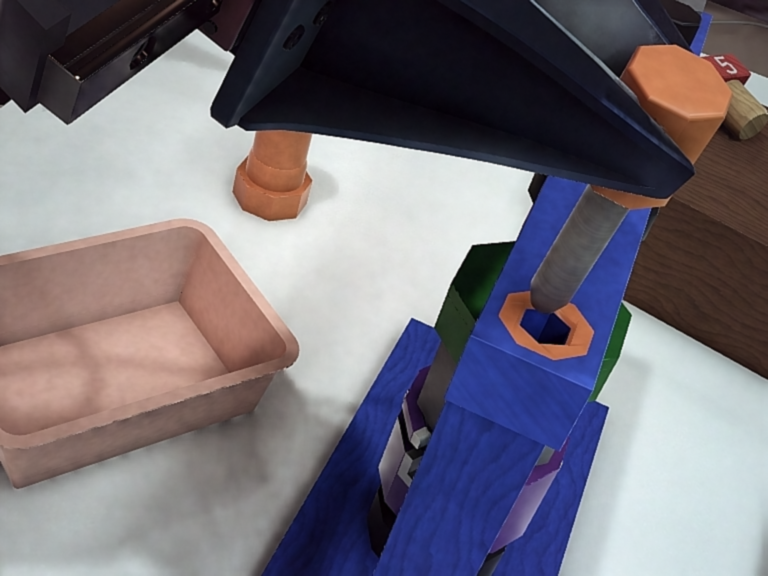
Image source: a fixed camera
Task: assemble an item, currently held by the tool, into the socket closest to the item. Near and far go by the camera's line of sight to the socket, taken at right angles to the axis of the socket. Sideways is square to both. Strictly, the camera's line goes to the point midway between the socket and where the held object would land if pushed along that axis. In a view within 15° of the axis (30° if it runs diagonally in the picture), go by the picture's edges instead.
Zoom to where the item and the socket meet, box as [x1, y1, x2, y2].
[450, 170, 670, 390]
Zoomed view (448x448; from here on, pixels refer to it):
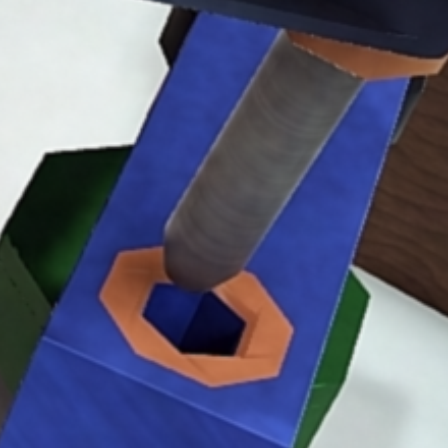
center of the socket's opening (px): (196, 313)
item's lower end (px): (189, 271)
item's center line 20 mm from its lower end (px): (257, 161)
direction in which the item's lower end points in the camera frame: [-0.26, 0.60, 0.75]
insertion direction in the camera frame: [-0.24, 0.73, 0.64]
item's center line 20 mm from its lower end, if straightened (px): (250, 139)
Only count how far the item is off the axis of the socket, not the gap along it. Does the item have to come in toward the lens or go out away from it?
in
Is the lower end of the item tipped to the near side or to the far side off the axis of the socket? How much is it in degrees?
8 degrees to the far side
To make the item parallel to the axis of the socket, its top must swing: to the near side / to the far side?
far side
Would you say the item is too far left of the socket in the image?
Yes
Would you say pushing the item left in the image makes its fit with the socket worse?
Yes
